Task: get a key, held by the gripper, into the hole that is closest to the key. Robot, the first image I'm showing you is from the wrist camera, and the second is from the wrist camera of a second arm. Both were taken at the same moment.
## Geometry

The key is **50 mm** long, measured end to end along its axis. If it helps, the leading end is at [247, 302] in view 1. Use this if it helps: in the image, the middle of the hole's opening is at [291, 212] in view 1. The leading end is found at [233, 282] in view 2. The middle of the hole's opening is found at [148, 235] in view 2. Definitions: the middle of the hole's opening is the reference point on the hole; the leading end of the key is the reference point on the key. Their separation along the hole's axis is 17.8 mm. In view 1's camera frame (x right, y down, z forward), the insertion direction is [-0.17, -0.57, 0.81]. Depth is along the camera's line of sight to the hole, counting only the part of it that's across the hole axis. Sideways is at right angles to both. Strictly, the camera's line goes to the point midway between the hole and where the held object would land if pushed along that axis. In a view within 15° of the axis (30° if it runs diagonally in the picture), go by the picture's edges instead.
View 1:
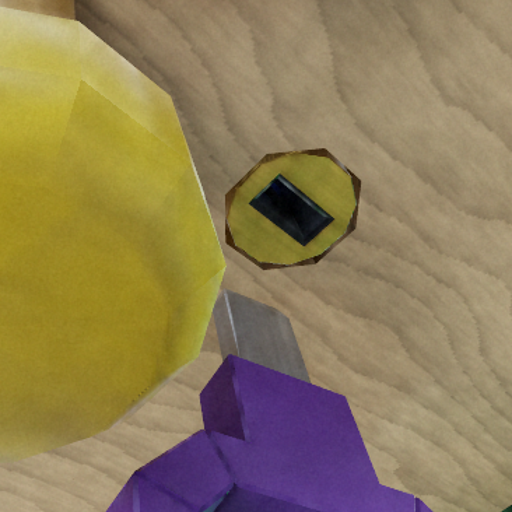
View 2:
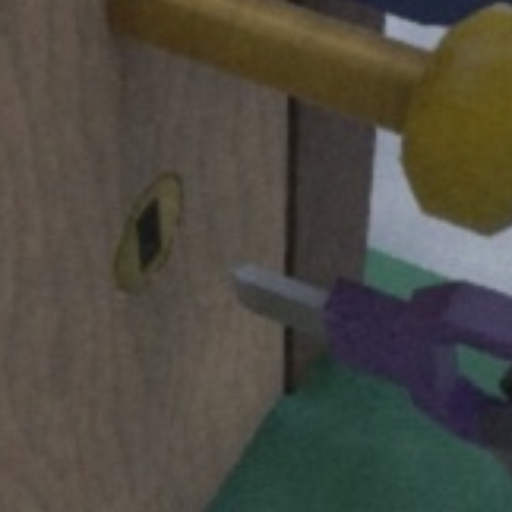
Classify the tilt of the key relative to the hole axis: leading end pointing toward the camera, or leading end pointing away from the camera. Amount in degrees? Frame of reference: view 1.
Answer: Away, 4°
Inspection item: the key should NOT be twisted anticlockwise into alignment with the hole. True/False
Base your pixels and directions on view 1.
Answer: True
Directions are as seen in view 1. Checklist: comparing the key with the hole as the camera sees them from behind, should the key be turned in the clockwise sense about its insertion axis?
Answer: Yes
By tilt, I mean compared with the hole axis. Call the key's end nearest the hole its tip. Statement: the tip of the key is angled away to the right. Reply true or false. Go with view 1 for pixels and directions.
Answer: true
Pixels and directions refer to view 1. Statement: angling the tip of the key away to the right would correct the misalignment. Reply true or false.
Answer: false
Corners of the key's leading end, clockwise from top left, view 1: [222, 282], [282, 306], [272, 321], [212, 297]
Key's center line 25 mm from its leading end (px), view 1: [295, 474]
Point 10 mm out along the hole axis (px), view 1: [312, 254]
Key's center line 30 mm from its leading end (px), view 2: [440, 357]
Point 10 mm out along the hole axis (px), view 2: [209, 260]
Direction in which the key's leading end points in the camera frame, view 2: [-0.88, -0.33, 0.35]
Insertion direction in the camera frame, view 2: [-0.88, -0.38, 0.30]
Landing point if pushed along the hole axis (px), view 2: [119, 234]
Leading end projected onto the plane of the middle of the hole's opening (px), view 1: [219, 219]
